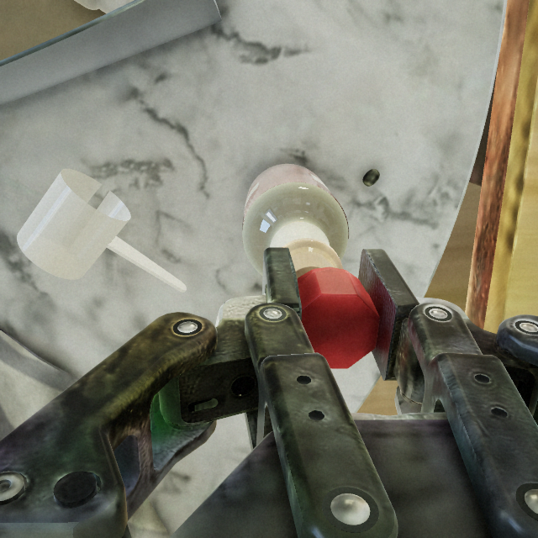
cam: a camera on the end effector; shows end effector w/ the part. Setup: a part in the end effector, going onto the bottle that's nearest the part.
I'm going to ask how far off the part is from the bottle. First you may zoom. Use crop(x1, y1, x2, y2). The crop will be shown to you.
crop(220, 190, 410, 380)
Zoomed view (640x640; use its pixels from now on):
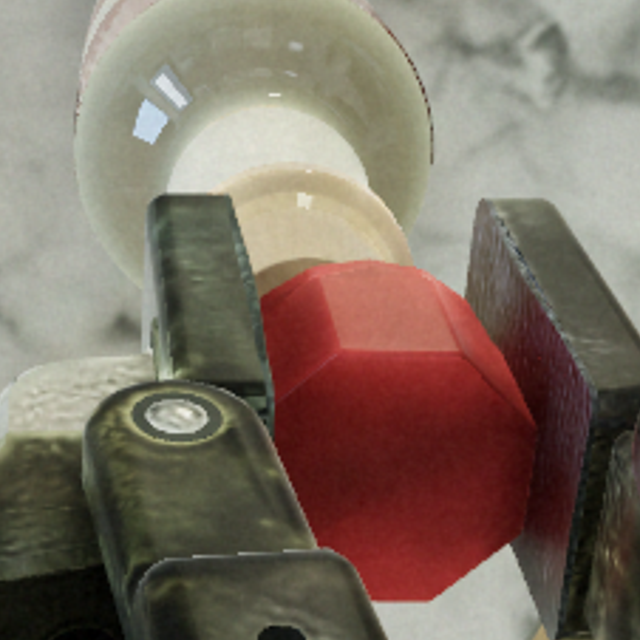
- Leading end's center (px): (354, 386)
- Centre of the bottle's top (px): (305, 346)
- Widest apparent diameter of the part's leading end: 280 px
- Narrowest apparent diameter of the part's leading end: 241 px
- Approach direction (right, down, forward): [-0.02, -0.27, 0.96]
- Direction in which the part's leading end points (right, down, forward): [-0.07, -0.45, 0.89]
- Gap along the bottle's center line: 22 mm
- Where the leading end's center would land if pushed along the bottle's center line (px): (329, 310)
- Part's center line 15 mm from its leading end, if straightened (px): (376, 450)

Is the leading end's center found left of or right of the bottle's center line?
Right

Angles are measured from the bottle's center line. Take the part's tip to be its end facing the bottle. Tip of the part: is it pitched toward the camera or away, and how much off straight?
Toward, 12°

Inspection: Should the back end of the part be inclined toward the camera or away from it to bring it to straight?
The back end should be inclined 12° toward the camera.

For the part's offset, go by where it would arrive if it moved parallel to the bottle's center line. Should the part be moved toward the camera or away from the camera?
away from the camera

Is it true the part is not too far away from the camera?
Yes
